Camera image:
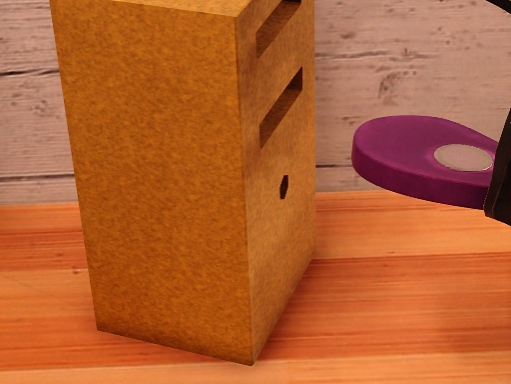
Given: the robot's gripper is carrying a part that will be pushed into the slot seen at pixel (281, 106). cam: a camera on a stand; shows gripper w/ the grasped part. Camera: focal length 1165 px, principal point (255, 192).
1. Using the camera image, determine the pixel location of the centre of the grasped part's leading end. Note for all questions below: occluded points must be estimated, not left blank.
(354, 140)
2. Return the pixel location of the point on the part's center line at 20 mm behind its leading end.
(414, 152)
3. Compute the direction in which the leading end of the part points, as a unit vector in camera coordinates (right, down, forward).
[-0.92, -0.22, 0.32]
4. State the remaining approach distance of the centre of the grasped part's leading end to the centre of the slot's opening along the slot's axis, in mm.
32.6 mm
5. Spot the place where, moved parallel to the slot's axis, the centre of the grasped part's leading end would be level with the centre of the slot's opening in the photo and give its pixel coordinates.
(260, 124)
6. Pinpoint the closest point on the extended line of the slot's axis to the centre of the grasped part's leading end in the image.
(372, 120)
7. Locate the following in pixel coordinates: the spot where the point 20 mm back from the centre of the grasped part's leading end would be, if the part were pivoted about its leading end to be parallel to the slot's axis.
(415, 150)
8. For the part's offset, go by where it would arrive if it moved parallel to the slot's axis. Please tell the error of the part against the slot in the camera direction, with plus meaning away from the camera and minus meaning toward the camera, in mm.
-19.8 mm
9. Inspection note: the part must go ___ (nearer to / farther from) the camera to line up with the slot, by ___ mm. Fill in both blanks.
Farther from, 19.8 mm
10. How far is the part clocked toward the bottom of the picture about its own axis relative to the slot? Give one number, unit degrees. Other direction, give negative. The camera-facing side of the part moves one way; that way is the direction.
-6
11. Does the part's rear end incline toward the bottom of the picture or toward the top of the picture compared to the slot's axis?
down
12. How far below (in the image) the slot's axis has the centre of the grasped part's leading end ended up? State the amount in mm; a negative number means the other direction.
7.2
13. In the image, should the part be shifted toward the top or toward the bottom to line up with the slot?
Toward the top
